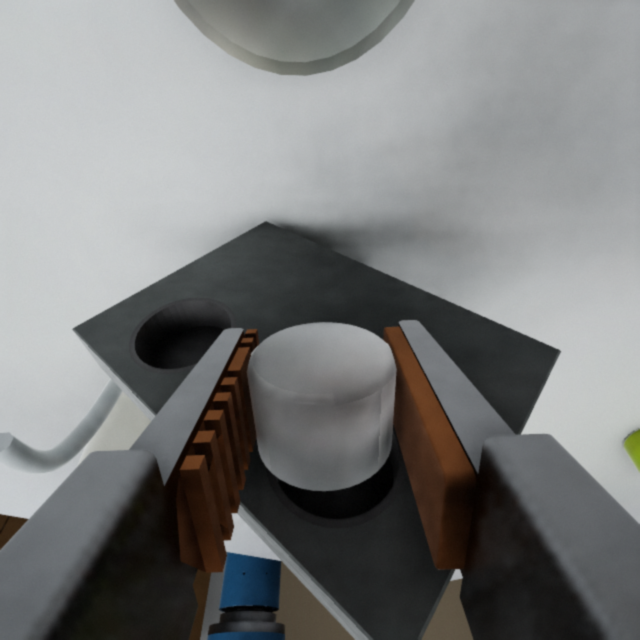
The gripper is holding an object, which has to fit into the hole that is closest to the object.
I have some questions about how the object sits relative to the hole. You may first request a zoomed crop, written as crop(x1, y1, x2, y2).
crop(180, 330, 450, 600)
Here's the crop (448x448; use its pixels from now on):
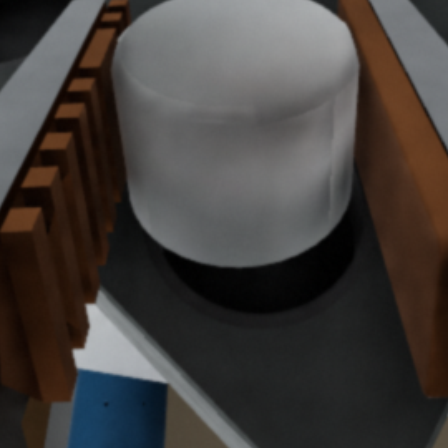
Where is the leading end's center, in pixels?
(239, 172)
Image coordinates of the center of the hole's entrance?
(257, 198)
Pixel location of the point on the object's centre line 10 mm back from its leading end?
(237, 103)
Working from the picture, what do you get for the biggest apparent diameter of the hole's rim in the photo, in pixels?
212
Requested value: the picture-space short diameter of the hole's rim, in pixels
203
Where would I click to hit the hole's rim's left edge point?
(153, 200)
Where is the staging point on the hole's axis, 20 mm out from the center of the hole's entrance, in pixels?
(257, 111)
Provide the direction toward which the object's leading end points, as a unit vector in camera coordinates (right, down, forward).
[0.04, 0.90, 0.43]
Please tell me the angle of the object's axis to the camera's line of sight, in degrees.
46.7
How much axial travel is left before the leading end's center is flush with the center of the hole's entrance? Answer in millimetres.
8 mm
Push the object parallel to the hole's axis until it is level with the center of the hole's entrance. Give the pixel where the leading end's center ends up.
(241, 203)
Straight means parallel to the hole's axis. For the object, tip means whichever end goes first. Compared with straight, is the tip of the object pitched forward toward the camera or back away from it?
The tip is pitched forward toward the camera.
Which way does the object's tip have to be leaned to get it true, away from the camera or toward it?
Away
